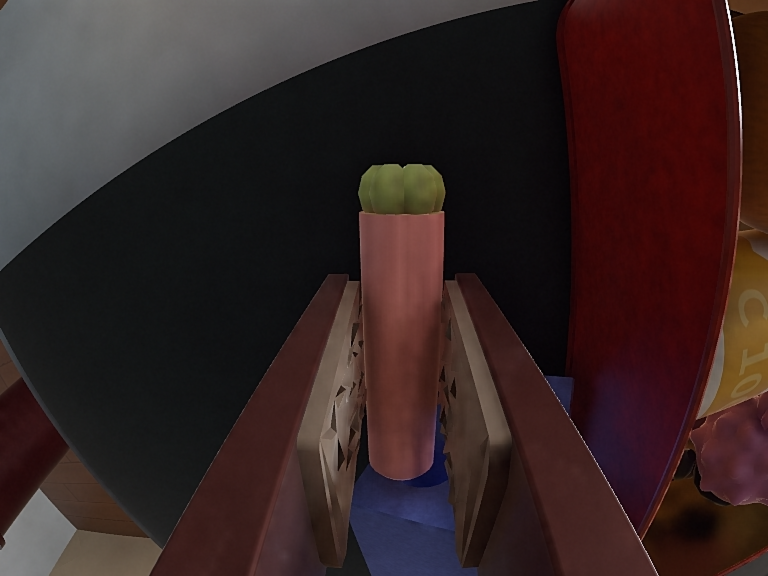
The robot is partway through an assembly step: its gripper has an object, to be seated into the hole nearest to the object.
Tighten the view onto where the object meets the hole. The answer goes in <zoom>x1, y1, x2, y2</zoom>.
<zoom>220, 236, 560, 576</zoom>
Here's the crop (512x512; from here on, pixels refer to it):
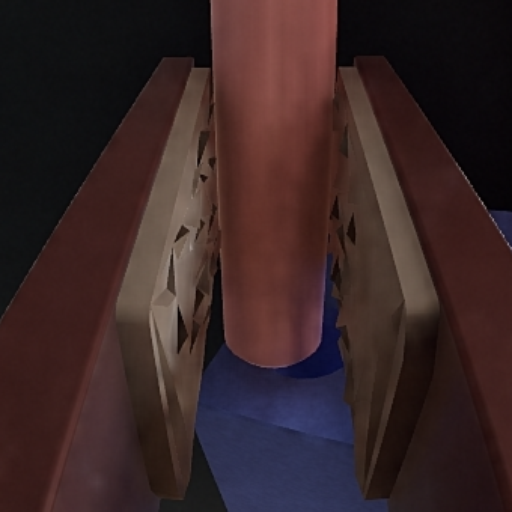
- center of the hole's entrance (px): x=308, y=340
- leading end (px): x=273, y=343
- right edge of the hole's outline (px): x=359, y=330
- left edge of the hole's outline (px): x=257, y=348
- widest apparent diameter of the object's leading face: 96 px
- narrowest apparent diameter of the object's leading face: 60 px
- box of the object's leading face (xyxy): [225, 314, 320, 374]
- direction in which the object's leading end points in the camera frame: [0.01, 0.96, 0.26]
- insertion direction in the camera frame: [0.15, 0.92, 0.36]
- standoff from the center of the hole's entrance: 2.7 mm
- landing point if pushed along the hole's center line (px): x=275, y=356
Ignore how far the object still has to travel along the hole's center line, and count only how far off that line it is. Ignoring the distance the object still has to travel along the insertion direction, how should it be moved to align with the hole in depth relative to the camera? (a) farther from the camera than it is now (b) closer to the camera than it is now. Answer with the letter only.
a
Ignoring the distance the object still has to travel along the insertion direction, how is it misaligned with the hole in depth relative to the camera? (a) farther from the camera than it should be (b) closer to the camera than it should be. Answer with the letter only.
b
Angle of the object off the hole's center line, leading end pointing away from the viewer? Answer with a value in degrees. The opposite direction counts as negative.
-6
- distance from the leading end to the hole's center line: 5.2 mm
